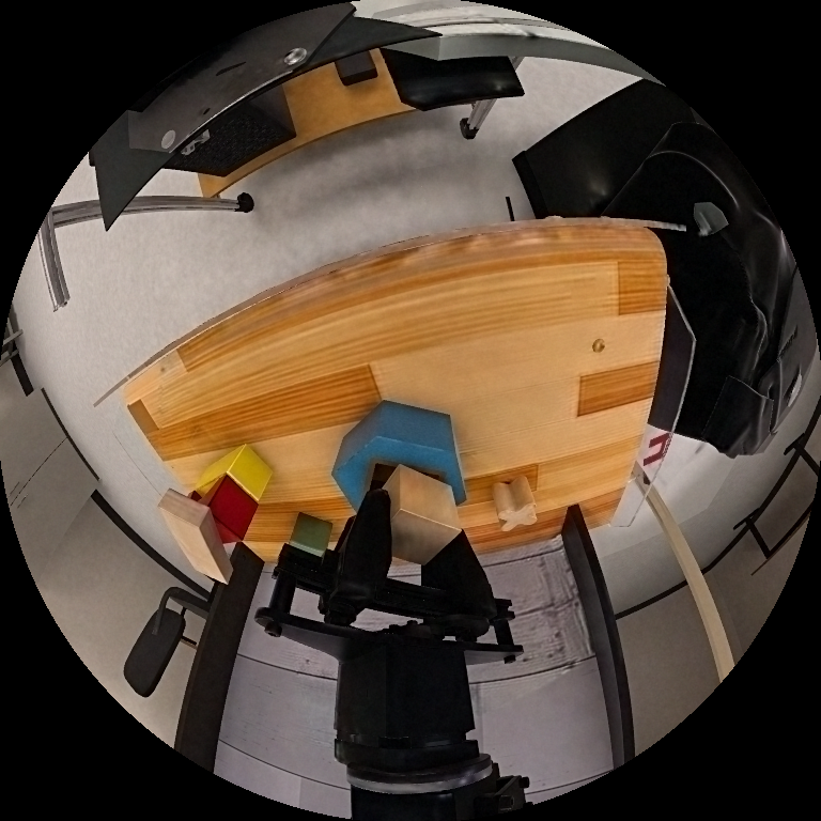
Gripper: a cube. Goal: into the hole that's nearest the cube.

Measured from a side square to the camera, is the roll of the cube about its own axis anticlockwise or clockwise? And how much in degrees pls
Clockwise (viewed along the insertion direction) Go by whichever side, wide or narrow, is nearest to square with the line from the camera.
33 deg clockwise
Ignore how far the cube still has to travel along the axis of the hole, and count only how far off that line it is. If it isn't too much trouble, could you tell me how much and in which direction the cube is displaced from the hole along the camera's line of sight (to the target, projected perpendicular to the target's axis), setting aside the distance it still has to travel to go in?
2 mm toward the camera
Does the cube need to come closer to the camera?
No.
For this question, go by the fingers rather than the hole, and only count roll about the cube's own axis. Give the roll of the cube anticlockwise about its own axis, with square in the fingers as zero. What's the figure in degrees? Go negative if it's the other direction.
-1
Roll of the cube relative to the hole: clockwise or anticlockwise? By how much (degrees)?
17 deg clockwise
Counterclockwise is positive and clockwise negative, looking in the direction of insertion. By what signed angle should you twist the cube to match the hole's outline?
+17°
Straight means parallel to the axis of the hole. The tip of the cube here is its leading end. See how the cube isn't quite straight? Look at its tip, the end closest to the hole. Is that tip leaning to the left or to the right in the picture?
Left
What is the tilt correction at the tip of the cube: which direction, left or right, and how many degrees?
Right, 3°
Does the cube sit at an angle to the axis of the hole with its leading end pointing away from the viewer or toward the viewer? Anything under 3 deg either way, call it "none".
Away
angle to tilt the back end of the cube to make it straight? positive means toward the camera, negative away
-8°
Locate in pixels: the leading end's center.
(410, 494)
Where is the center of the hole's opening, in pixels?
(400, 490)
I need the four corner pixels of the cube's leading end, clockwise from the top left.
(399, 462), (451, 485), (420, 521), (370, 502)
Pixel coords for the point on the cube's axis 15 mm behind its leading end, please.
(412, 516)
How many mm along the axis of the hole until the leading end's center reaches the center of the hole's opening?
5 mm
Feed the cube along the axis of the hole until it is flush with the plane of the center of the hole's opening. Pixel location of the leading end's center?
(410, 488)
